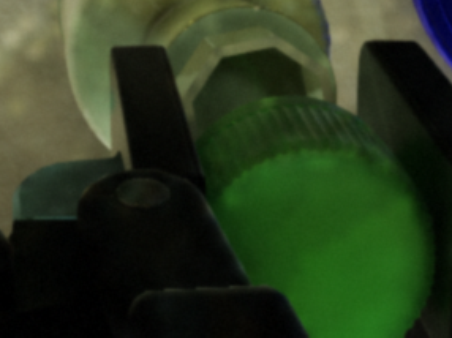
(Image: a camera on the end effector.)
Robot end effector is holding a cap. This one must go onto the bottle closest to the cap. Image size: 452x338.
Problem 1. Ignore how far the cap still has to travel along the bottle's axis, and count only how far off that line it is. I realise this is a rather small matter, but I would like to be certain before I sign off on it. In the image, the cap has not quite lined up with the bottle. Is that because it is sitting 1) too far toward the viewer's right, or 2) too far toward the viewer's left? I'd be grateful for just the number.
2

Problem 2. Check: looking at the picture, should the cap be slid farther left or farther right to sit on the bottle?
Farther right

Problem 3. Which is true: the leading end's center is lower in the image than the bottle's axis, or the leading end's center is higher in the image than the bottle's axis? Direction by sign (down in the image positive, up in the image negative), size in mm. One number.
6.1

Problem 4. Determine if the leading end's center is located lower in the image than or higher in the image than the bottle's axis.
Lower

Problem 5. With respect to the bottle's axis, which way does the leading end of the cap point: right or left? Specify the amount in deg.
0°

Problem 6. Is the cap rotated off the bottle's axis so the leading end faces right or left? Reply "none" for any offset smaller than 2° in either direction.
none

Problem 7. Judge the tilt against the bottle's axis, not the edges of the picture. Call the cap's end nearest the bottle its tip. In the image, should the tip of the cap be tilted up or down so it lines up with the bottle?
down

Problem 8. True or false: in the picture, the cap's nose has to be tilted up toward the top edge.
False

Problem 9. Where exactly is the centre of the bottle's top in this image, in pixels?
[260, 116]

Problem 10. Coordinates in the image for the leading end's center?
[286, 206]

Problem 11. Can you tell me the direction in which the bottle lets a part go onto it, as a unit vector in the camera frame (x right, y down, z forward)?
[-0.05, 0.00, 1.00]

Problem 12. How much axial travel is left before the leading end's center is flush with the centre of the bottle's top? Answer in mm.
Can't tell exactly from nearly end-on: about 7 to 26 mm. A look from the side would help.

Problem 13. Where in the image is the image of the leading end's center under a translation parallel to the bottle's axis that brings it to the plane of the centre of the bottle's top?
[249, 163]

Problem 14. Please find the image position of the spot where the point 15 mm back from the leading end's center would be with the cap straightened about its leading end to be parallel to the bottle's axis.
[315, 240]
